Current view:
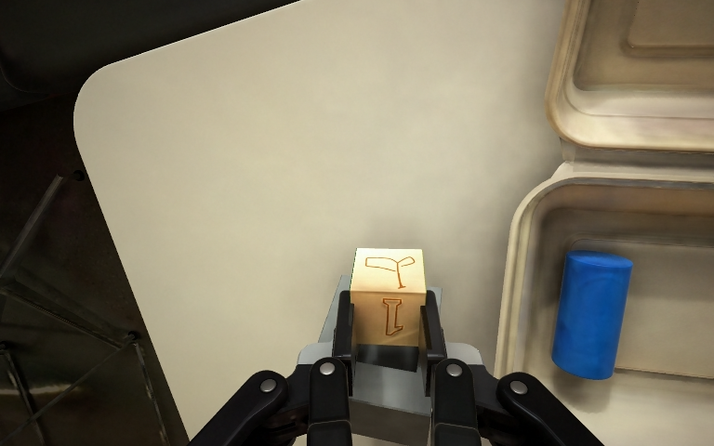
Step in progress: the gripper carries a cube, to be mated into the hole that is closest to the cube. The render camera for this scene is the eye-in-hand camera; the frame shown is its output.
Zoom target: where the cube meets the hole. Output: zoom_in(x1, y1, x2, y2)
zoom_in(280, 240, 470, 430)
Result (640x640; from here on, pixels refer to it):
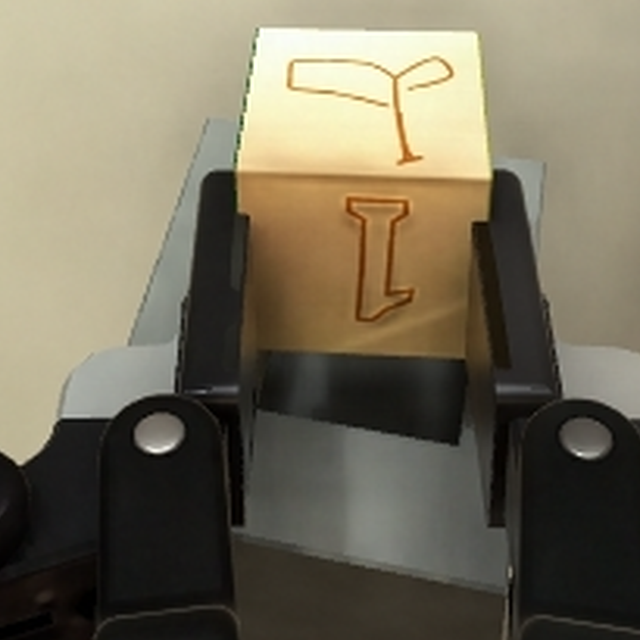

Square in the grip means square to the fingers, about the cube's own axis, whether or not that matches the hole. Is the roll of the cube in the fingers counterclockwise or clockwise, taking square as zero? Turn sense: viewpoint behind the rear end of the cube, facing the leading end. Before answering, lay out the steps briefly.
Across its leading end, its midline runs from x=255, y=268 to x=475, y=276
Square in the fingers, that would run from x=255, y=272 to x=475, y=273
So it's rolled about 3° clockwise
=> Clockwise

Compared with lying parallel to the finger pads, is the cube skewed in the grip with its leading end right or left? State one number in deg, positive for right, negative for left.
0

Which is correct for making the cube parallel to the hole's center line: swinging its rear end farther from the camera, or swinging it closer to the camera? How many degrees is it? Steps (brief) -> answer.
If it were straight, the cube would be seen about 37° from end-on
It's seen about 46° from end-on
Its rear end leans 46 - 37 = 9° farther from the camera, so its leading end points closer to the camera
=> 9° closer

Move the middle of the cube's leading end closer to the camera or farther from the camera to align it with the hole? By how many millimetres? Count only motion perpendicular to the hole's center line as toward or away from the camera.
0.1 mm farther

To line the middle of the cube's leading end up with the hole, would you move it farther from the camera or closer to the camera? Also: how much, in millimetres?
0.1 mm farther

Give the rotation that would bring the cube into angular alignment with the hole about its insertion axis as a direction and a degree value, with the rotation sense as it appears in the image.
clockwise 8 deg

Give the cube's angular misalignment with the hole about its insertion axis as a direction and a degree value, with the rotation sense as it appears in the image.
anticlockwise 8 deg
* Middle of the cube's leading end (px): x=364, y=272
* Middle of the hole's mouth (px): x=362, y=328
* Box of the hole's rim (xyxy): [231, 227, 483, 446]
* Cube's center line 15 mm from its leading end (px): x=364, y=187
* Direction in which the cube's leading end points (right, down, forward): [0.04, 0.87, 0.50]
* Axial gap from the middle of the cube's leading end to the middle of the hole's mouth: 12.9 mm
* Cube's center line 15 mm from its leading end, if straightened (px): x=364, y=200
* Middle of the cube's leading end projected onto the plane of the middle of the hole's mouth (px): x=365, y=329
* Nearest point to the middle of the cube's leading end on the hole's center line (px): x=362, y=272
